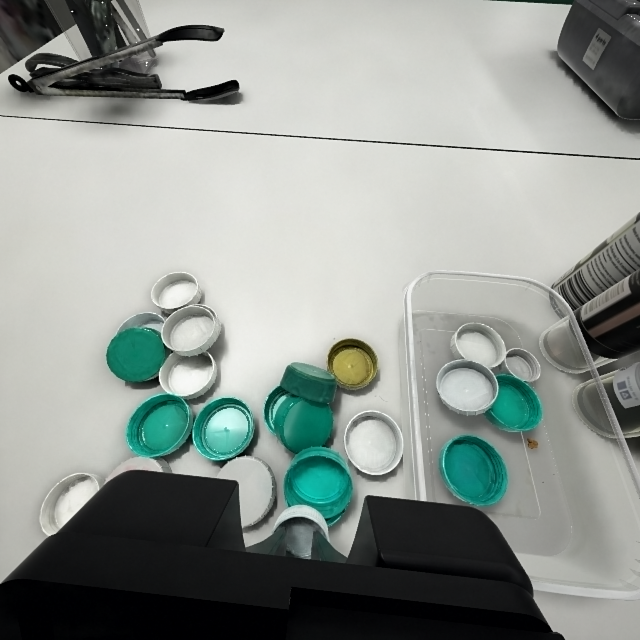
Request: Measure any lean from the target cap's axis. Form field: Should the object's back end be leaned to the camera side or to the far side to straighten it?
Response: The back end should be leaned 8° to the far side.
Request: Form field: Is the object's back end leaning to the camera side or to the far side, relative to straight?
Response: The back end leans 8° to the camera side.
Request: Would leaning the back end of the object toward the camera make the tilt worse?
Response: Yes
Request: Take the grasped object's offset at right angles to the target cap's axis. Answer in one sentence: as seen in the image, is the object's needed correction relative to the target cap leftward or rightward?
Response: Its needed correction is rightward.
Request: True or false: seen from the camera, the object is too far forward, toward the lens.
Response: False
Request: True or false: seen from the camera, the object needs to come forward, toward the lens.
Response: True
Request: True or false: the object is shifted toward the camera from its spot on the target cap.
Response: False
